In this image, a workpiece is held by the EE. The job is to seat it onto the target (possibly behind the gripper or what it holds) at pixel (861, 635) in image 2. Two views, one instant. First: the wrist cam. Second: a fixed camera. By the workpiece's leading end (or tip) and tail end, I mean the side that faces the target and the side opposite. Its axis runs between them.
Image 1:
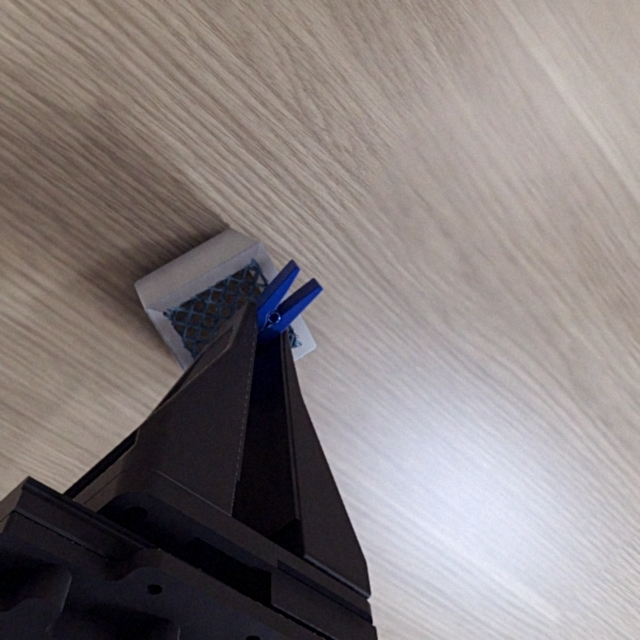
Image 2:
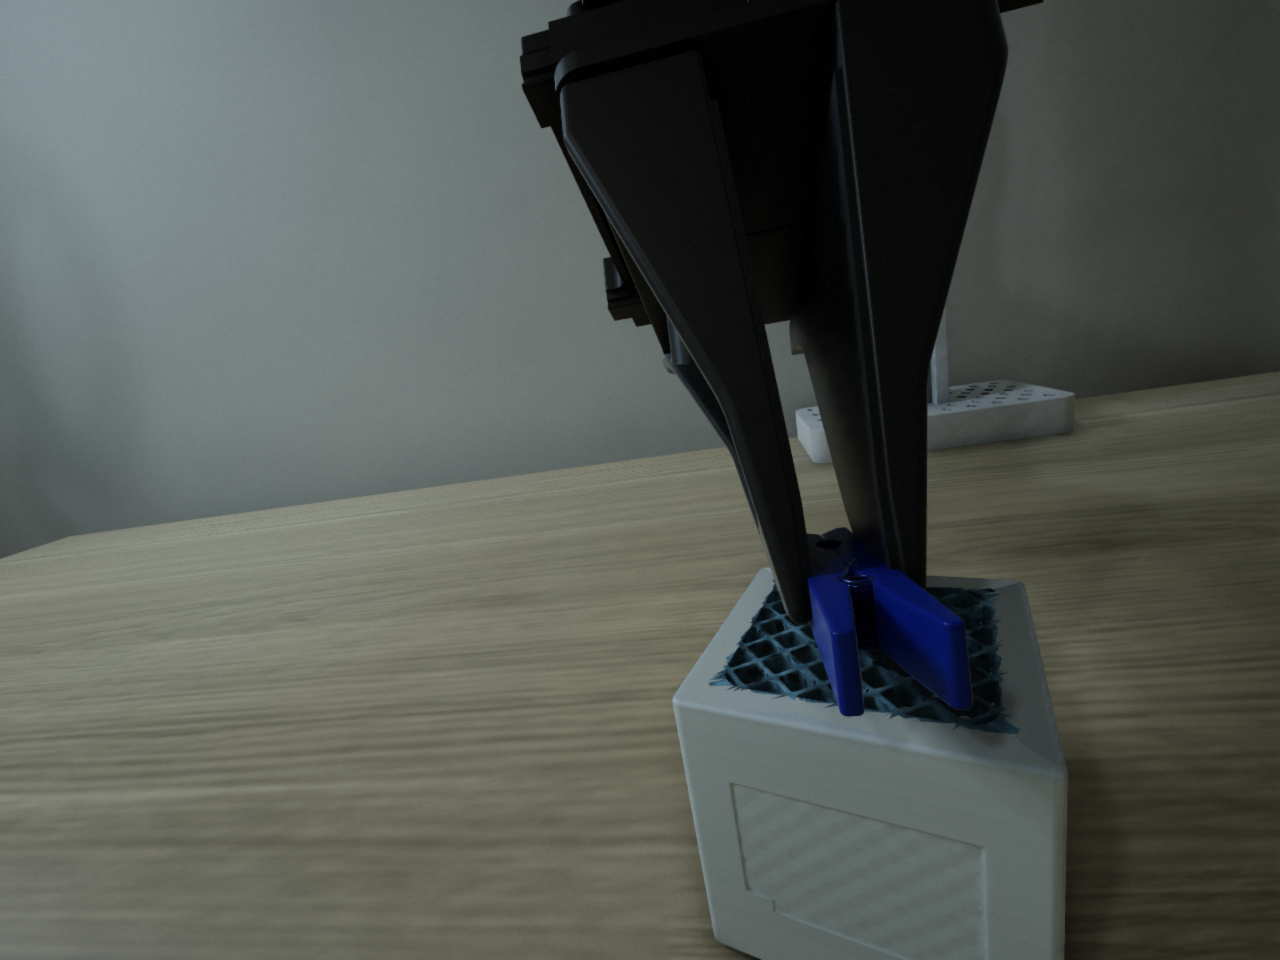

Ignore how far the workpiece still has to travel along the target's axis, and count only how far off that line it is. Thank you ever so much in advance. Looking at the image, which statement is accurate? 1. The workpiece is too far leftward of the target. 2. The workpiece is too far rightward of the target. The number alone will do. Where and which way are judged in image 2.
1
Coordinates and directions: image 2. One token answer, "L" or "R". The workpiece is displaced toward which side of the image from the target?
L
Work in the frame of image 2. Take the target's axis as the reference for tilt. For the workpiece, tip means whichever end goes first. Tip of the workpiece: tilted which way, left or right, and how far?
2° to the right
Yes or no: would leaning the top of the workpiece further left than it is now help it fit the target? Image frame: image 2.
no
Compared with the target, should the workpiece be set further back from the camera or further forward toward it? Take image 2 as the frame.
Further back
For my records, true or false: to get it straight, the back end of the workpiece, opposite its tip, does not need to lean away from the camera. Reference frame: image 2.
True
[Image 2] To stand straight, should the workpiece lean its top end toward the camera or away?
toward
